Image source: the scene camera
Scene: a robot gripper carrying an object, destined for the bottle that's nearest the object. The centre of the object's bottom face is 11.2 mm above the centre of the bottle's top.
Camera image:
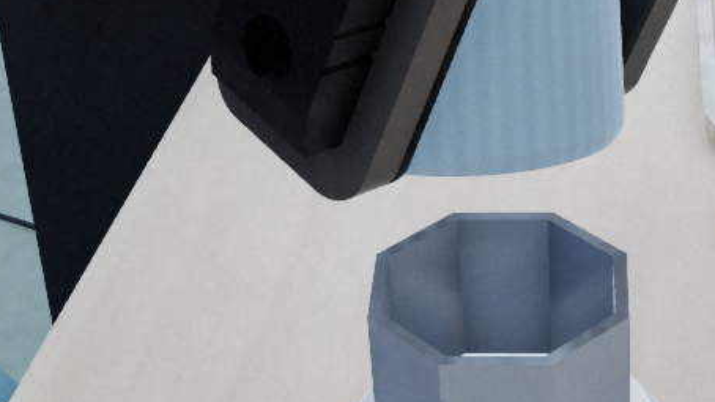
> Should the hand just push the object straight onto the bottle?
Not yet. Swing the object's tail end 16° toward the viewer, pivoting on its bottom. Shift the object 3 mm to the right and 12 mm toward the viewer. Then push it straight on.
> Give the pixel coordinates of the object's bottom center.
(464, 131)
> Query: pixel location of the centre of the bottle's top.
(498, 284)
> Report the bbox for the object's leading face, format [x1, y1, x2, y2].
[306, 91, 624, 178]
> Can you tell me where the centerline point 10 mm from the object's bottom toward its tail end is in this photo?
(461, 40)
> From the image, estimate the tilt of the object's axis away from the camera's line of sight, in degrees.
74
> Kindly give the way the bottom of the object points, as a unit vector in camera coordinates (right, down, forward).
[0.05, 0.97, 0.23]
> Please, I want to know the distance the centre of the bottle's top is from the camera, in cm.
20.4 cm
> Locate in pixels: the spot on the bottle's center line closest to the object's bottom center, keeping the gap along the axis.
(494, 194)
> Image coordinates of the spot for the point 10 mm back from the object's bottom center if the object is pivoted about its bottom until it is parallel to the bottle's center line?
(459, 49)
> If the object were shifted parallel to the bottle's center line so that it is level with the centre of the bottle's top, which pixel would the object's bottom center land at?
(468, 218)
